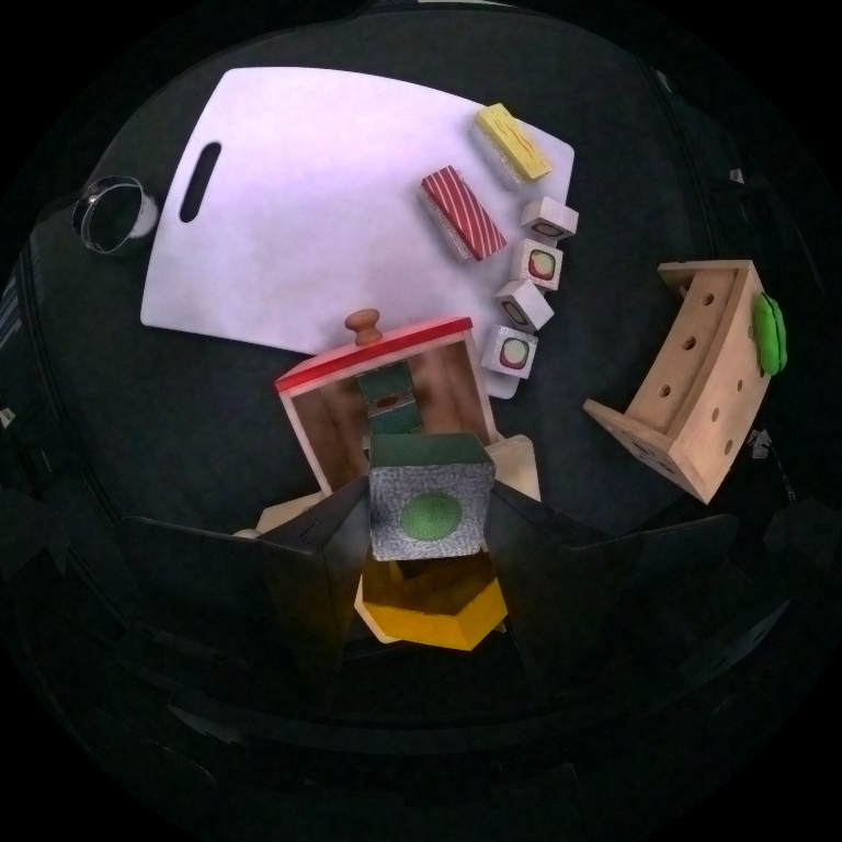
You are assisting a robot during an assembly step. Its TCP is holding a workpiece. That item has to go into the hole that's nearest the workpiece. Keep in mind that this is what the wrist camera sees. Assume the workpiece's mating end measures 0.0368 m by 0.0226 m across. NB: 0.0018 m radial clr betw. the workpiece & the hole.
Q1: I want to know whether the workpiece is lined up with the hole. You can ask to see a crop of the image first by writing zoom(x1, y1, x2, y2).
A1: zoom(240, 360, 570, 690)
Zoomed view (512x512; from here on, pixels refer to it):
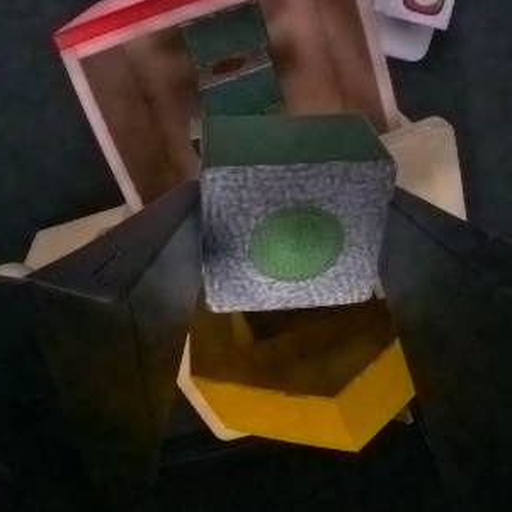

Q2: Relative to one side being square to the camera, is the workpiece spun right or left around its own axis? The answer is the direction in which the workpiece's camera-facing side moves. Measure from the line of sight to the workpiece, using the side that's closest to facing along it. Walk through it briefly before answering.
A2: Across its leading end, its midline runs from (206, 280) to (358, 271)
Square to the camera, that would run from (207, 272) to (360, 279)
So it's rolled about 10° right
Answer: Right

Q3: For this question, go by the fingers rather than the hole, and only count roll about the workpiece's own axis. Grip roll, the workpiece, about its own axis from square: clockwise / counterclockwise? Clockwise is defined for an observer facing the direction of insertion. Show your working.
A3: Across its leading end, its midline runs from (206, 280) to (358, 271)
Square in the fingers, that would run from (207, 276) to (360, 275)
So it's rolled about 6° counterclockwise
Answer: Counterclockwise

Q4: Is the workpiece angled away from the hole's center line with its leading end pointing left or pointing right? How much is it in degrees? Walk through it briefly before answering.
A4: Leading end at (284, 277)
30 mm back along its center line: (289, 167)
If it were straight, that would be at (242, 172)
The difference has a component of 46.0 px right
At about 4.9 px/mm, that's 46.0 / 4.9 = 9.4 mm
Its tail end leans asin(9.4 / 30) = 18° that way, so its leading end points left
Answer: Left, 18 degrees

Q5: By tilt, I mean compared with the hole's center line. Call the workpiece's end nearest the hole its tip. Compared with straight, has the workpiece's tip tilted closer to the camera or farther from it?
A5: Farther from the camera.

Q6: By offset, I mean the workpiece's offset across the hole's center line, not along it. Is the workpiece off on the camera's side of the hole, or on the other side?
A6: the camera's side

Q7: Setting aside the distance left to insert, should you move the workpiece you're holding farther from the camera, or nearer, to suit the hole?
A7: Farther
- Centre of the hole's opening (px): (302, 291)
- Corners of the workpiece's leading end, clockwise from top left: (206, 251), (347, 243), (370, 302), (207, 314)
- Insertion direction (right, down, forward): [0.29, 0.89, 0.34]
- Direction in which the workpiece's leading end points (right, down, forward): [-0.03, 0.93, 0.37]
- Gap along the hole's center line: 15.9 mm
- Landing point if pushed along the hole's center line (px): (302, 321)
